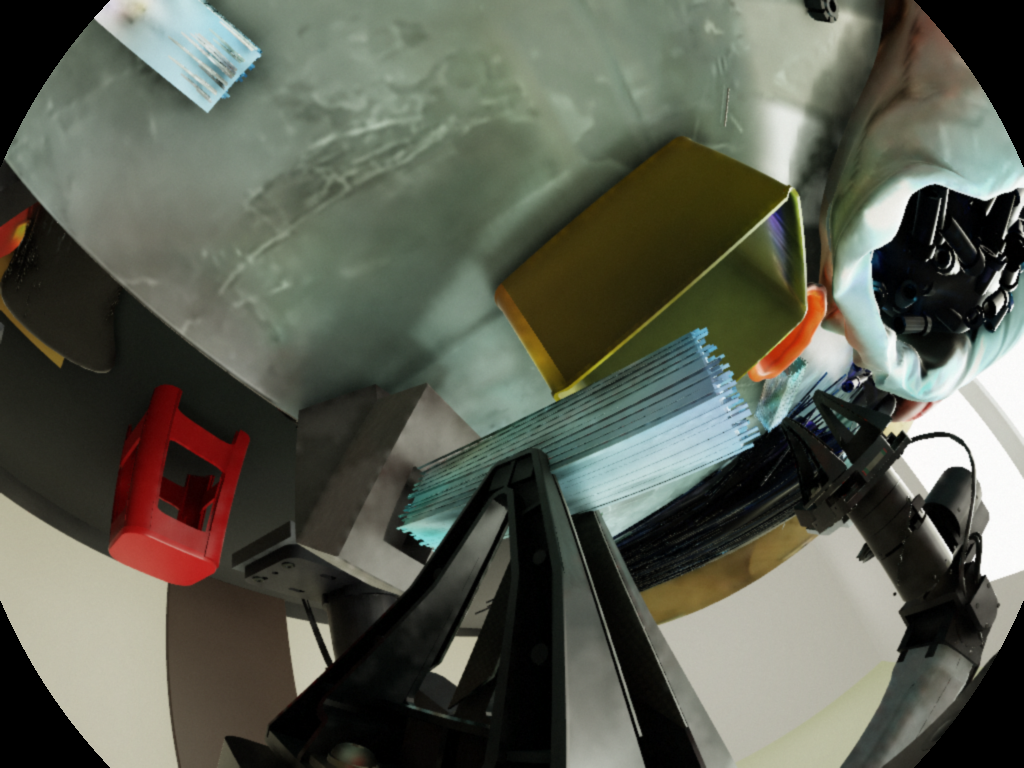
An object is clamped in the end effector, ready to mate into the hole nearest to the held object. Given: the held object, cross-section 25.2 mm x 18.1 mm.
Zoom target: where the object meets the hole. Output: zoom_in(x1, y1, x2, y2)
zoom_in(310, 240, 770, 700)
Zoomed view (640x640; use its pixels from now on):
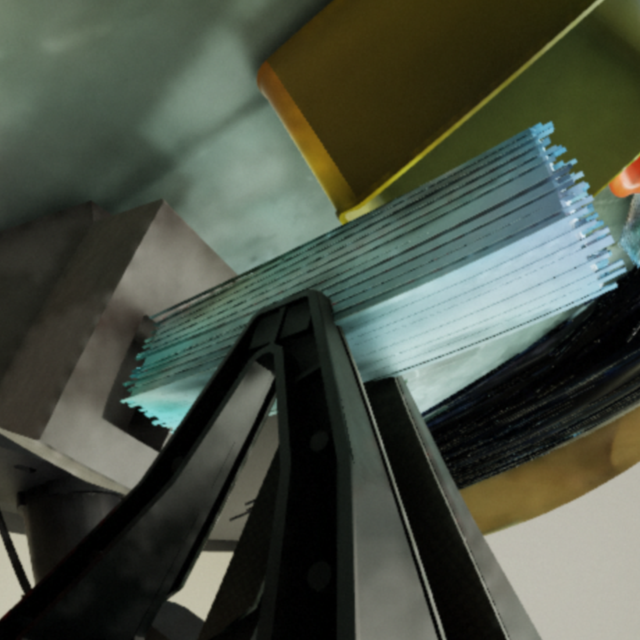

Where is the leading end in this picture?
[160, 376]

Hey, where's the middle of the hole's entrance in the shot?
[151, 384]

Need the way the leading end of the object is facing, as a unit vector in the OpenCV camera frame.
[-0.75, 0.44, 0.49]

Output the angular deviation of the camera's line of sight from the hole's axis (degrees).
39

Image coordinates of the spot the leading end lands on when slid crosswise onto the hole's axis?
[162, 385]

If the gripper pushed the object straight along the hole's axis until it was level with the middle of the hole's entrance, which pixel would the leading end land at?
[149, 376]

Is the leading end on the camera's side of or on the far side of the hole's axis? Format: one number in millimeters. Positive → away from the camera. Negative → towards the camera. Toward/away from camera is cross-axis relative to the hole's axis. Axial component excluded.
-1

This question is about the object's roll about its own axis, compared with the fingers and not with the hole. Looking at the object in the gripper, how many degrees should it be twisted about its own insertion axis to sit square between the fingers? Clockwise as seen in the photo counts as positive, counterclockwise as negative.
-6°

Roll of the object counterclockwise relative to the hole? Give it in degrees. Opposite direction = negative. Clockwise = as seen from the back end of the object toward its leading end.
-5
